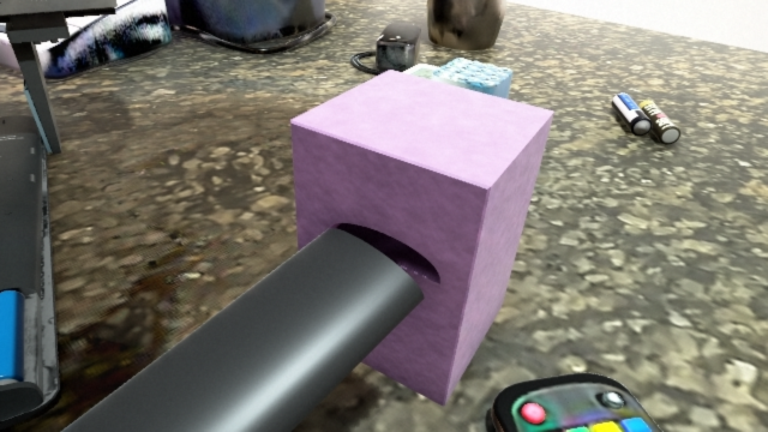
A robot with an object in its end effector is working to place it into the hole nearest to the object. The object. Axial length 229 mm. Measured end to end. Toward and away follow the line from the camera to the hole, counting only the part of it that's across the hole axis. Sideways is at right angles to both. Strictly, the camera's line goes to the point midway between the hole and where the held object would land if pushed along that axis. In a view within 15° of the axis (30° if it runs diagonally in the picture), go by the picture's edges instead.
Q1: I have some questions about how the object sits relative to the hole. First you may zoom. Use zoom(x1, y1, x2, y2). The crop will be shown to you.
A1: zoom(130, 52, 510, 432)
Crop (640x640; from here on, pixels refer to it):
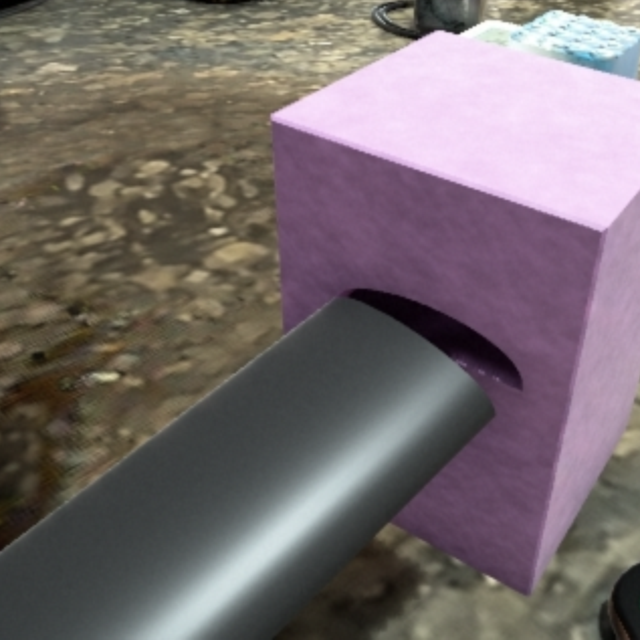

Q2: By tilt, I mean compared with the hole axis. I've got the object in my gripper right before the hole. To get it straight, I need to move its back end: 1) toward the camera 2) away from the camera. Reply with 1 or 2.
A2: 1

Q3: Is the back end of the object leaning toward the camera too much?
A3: No
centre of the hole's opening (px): (423, 326)
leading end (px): (406, 341)
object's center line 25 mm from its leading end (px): (295, 434)
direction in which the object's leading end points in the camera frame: [0.67, -0.53, 0.52]
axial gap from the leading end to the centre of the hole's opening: 6 mm
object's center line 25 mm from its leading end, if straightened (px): (316, 430)
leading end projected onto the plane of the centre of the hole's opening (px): (423, 324)
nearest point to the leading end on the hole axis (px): (406, 343)
